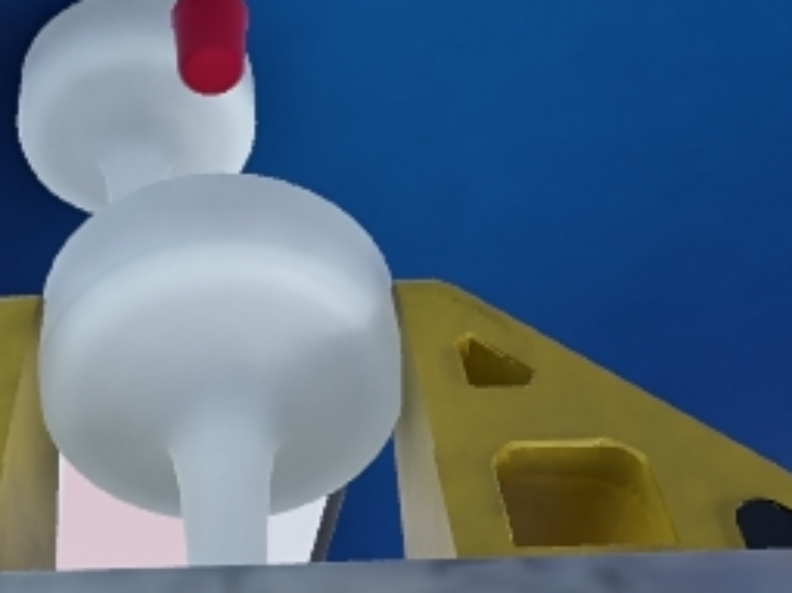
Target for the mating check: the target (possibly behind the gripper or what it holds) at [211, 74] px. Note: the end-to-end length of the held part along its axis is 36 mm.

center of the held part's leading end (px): (218, 318)
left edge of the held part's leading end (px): (42, 324)
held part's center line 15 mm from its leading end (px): (222, 431)
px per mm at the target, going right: 9.5
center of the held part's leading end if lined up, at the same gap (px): (218, 306)
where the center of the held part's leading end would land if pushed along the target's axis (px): (211, 85)
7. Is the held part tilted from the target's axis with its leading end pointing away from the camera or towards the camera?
away
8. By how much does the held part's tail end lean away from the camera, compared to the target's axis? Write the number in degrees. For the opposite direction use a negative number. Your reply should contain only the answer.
-8
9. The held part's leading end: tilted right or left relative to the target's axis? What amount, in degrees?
0°
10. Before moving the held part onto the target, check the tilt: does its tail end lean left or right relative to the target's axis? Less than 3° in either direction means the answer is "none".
none
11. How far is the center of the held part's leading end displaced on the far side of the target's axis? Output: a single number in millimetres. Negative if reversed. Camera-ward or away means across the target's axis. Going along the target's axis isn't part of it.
1.5
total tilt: 8°
